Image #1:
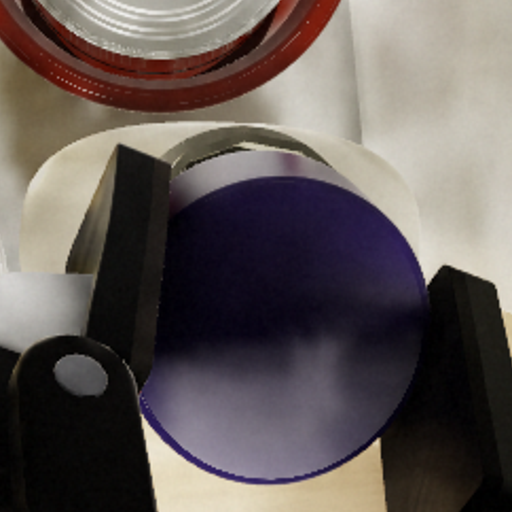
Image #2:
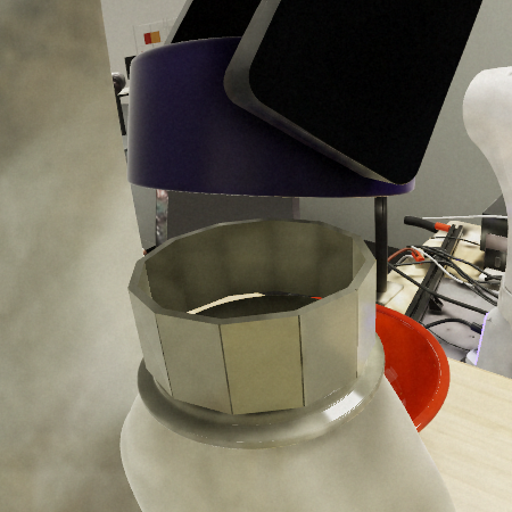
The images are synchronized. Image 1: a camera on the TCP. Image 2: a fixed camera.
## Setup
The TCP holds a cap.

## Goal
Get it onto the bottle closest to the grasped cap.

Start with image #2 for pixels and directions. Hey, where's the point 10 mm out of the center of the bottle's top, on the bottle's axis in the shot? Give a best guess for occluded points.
(242, 194)

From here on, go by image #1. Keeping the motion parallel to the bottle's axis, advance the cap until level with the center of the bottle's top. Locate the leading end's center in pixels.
(248, 290)

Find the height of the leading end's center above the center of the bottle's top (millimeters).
11

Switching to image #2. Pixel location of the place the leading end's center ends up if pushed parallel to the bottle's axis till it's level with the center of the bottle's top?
(279, 248)

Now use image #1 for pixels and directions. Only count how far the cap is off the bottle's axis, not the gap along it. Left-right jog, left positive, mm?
-1 mm

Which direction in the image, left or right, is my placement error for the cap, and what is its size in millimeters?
Left, 1 mm

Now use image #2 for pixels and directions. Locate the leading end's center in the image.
(273, 181)

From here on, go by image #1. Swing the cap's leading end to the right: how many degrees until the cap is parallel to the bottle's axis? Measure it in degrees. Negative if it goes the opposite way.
3

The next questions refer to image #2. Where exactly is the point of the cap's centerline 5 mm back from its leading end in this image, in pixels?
(273, 147)

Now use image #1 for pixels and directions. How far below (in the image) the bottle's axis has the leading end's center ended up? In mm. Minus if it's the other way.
5

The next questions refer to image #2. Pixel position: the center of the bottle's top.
(250, 259)

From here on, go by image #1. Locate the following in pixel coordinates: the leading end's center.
(256, 296)

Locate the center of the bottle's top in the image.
(253, 254)

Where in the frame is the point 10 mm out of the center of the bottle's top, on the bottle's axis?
(261, 257)

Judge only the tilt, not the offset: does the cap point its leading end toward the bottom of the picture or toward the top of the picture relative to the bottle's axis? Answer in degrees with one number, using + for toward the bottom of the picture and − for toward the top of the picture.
-12

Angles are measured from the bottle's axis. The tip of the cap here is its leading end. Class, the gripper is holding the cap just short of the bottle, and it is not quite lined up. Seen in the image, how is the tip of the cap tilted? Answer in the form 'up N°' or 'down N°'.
up 12°

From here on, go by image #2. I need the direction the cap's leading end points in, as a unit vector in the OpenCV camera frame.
[-0.01, 0.95, 0.30]

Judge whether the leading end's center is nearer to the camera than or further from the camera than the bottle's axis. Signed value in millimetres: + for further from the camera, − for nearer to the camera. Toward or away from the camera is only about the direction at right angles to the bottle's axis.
3

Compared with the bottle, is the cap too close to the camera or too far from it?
Too far

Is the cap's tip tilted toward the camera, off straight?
Yes.

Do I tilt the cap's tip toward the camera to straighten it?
No.

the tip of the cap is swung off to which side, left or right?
left

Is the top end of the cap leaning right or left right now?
Right
